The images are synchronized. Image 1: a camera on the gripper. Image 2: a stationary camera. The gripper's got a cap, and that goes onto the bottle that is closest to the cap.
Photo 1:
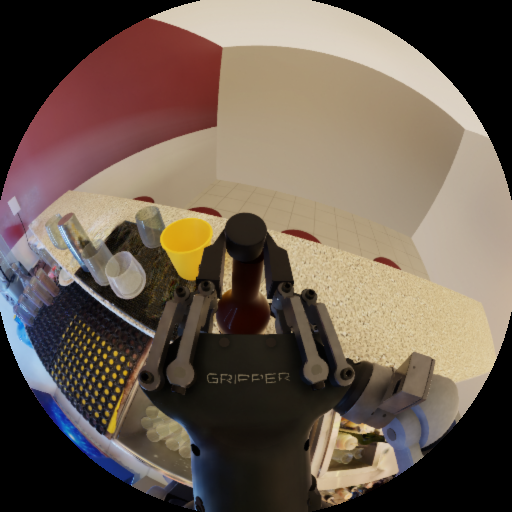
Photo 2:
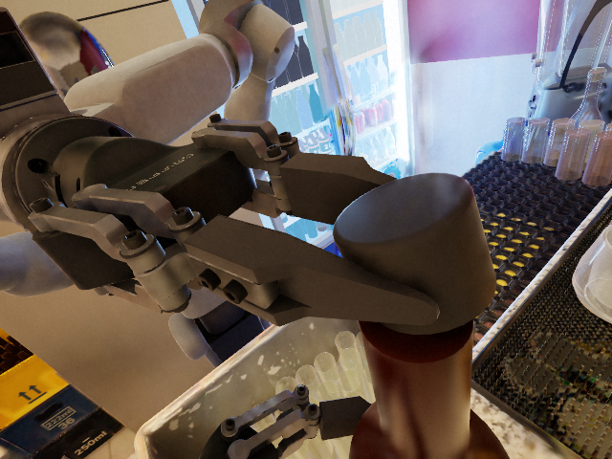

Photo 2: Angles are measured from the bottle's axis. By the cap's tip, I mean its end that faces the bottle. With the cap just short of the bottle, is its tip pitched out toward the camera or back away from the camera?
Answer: Out toward the camera
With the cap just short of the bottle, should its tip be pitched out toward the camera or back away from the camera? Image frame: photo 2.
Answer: Back away from the camera
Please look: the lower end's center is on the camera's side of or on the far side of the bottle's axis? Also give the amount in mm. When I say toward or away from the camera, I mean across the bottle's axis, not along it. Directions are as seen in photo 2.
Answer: Far side, 3.6 mm
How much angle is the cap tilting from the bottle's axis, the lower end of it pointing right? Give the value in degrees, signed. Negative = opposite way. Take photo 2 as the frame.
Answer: 13
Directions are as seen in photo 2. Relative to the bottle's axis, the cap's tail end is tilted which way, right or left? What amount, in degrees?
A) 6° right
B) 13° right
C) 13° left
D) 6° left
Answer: C
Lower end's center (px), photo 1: [244, 245]
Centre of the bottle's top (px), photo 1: [249, 251]
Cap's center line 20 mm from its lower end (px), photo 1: [245, 230]
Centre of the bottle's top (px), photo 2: [411, 310]
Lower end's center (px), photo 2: [425, 285]
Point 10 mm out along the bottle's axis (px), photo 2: [409, 282]
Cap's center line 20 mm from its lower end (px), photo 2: [400, 219]
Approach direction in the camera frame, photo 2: [0.25, 0.80, 0.55]
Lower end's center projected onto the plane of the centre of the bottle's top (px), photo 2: [426, 299]
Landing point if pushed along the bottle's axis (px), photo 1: [243, 249]
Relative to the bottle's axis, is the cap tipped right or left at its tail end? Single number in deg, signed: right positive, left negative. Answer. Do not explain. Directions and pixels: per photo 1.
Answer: 1
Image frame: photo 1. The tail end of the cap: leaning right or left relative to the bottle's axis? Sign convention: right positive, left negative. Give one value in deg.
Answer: 1
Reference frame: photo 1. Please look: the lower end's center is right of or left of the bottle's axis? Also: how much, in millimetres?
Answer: Left, 4.8 mm
